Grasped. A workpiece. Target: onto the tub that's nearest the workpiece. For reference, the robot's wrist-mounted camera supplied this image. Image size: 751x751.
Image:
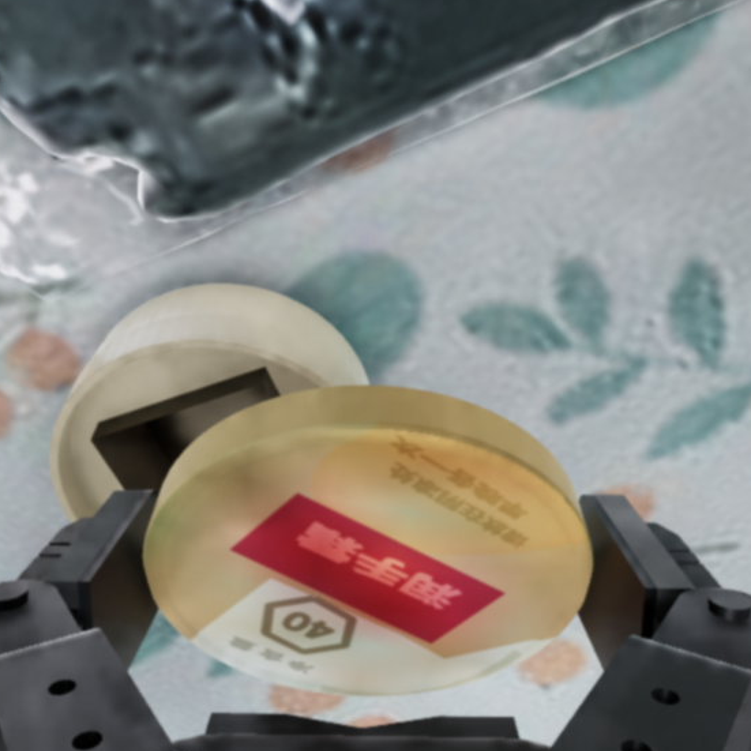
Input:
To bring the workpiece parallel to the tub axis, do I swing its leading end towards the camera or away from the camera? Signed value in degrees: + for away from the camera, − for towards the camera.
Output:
9
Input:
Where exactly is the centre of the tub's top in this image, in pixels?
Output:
x=216, y=483
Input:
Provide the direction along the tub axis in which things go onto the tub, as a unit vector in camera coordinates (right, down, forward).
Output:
[0.00, -0.54, 0.84]
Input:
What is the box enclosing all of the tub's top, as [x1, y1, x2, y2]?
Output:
[51, 341, 379, 598]
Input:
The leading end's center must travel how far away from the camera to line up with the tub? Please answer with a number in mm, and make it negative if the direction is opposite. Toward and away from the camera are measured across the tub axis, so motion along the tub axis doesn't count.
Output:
11
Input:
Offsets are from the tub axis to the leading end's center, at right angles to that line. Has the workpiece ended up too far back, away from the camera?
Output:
No
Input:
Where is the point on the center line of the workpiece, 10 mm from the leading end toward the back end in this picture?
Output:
x=366, y=587
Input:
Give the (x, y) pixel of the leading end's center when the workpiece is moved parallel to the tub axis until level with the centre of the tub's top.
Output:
x=365, y=454
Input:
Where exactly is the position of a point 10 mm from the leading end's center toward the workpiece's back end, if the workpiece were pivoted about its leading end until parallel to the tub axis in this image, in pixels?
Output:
x=368, y=581
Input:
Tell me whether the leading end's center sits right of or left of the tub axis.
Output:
Right
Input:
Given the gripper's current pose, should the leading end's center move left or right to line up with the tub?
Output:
Left
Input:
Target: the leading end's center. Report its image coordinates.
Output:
x=367, y=539
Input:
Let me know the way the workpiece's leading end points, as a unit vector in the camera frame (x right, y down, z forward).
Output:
[0.02, -0.66, 0.75]
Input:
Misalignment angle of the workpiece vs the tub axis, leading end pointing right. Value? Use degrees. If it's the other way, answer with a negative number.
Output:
0
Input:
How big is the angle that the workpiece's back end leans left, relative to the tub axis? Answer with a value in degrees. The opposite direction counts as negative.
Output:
0
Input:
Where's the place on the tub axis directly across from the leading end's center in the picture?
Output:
x=198, y=570
